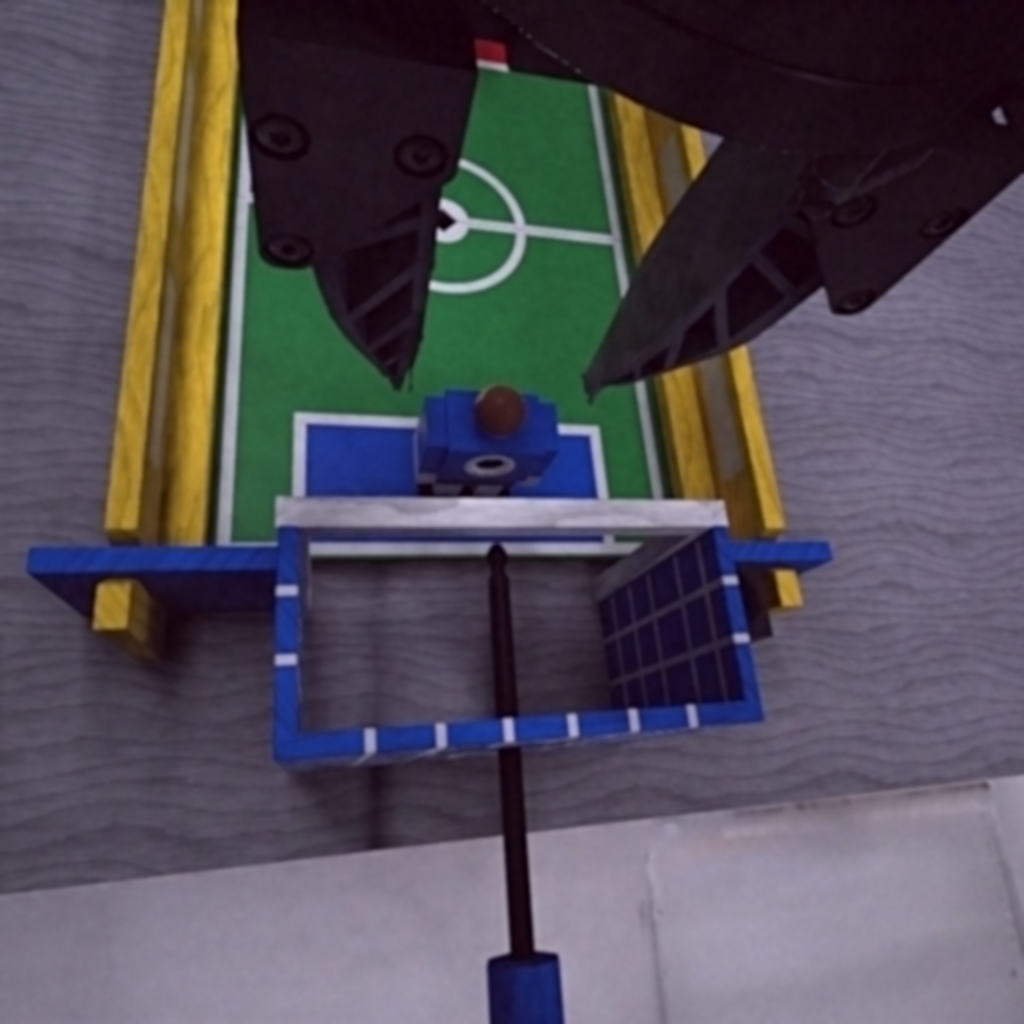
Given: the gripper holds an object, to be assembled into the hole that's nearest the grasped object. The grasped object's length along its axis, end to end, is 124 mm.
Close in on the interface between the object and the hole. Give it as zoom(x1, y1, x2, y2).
zoom(330, 400, 620, 690)
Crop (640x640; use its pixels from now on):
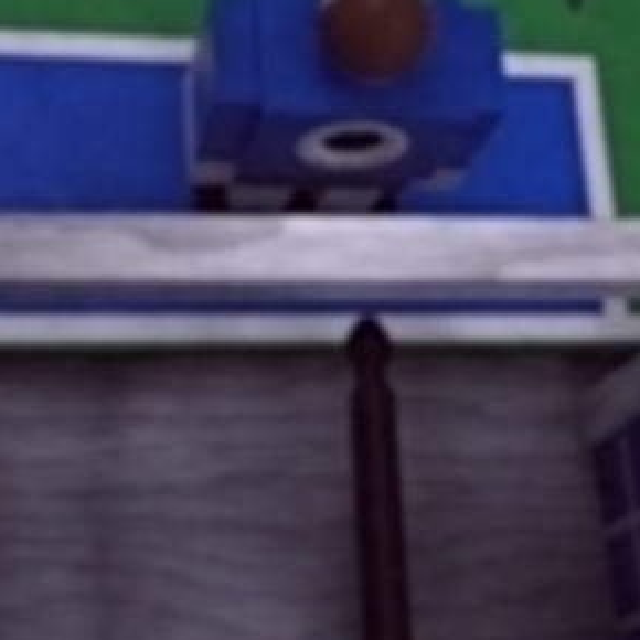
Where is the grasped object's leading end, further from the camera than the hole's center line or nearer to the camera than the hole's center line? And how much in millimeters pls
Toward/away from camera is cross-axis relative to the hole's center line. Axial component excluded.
Further, 1.5 mm
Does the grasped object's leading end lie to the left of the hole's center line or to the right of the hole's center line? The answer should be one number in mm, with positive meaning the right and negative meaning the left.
0.0
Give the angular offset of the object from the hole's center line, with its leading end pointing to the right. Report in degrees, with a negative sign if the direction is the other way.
1
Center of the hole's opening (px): (352, 146)
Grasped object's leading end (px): (366, 319)
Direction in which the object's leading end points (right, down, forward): [-0.07, -0.93, 0.35]
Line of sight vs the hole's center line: 67°
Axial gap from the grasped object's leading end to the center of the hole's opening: 19.2 mm
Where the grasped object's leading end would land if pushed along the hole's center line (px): (353, 151)
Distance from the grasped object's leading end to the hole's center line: 1.5 mm
